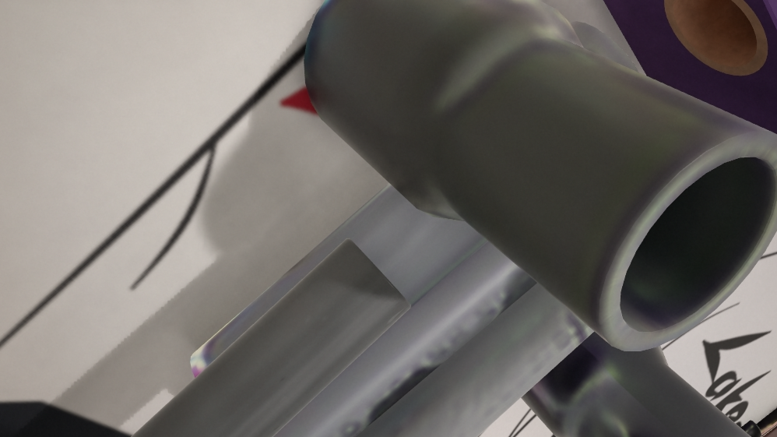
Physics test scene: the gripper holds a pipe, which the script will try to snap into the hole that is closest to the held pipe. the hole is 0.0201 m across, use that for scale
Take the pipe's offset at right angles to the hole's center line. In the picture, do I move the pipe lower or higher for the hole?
Move it lower in the picture.
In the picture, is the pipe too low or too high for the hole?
It's too high in the picture.
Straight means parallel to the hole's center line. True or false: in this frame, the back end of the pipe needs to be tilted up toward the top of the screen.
True
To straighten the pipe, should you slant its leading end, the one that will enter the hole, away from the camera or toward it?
toward
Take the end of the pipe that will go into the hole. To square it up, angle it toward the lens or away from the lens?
Toward the lens
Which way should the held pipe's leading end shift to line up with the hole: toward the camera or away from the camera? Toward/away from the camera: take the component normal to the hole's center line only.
Toward
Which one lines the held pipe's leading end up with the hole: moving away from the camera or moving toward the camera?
Toward
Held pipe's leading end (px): (380, 271)
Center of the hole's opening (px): (712, 27)
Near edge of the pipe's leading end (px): (379, 270)
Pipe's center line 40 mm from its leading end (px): (234, 407)
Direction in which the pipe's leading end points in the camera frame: [0.73, -0.68, 0.06]
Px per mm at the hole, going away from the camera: 3.0
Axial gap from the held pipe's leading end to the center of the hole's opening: 83 mm
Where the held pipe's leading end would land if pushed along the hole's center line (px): (683, 7)
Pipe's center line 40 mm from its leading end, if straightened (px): (231, 400)
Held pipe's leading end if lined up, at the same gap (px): (402, 298)
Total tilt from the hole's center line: 3°
